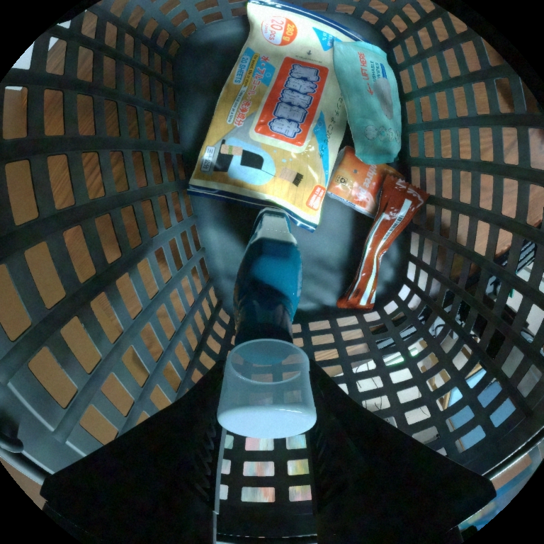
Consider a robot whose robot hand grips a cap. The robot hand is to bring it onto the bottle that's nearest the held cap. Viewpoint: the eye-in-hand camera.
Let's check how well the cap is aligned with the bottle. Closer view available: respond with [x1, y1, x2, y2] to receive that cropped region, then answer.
[180, 280, 360, 460]
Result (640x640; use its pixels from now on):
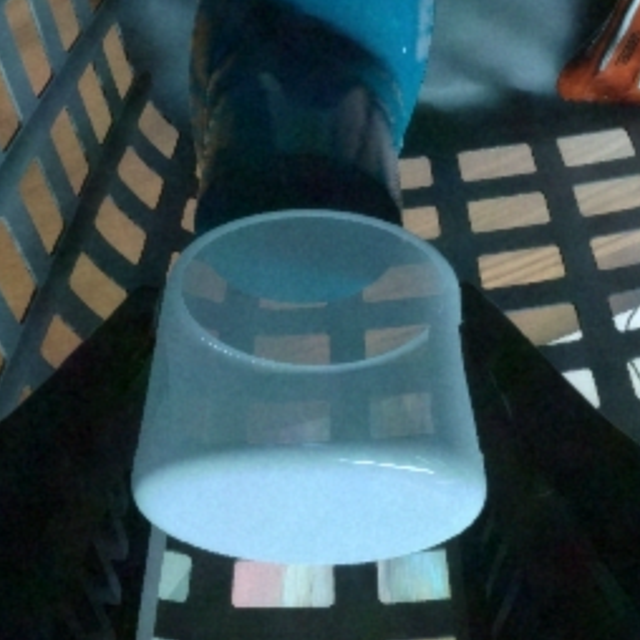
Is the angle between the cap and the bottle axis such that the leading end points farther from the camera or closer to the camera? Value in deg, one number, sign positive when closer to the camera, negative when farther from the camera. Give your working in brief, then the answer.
Leading end at (312, 300)
20 mm back along its center line: (309, 459)
If it were straight, that would be at (309, 448)
The difference has a component of 12.0 px farther from the camera
At about 5.03 px/mm, that's 12.0 / 5.03 = 2.4 mm
Its tail end leans asin(2.4 / 20) = 7° that way, so its leading end points closer to the camera
Answer: 7
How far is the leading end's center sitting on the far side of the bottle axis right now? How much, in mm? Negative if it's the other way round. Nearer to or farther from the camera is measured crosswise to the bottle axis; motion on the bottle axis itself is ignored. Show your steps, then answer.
Leading end at (312, 300), bottle at (298, 241)
Gap along the axis ≈ 9.5 mm
Pushed straight on, it lands at (313, 243)
Its miss has a component of 1.4 px farther from the camera
Scale that way ≈ 5.81 px/mm
Offset = 1.4 / 5.81 = 0.2 mm
Answer: 0.2
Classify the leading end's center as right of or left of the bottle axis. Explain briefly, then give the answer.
Leading end at (312, 300), bottle at (298, 241)
Gap along the axis ≈ 9.5 mm
Pushed straight on, it lands at (313, 243)
Its miss has a component of 15.7 px right
Scale that way ≈ 8.23 px/mm
Offset = 15.7 / 8.23 = 1.9 mm
Answer: Right
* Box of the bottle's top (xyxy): [193, 160, 402, 309]
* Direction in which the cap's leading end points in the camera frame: [0.01, -0.53, 0.85]
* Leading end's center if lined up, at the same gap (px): (295, 298)
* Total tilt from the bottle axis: 7°
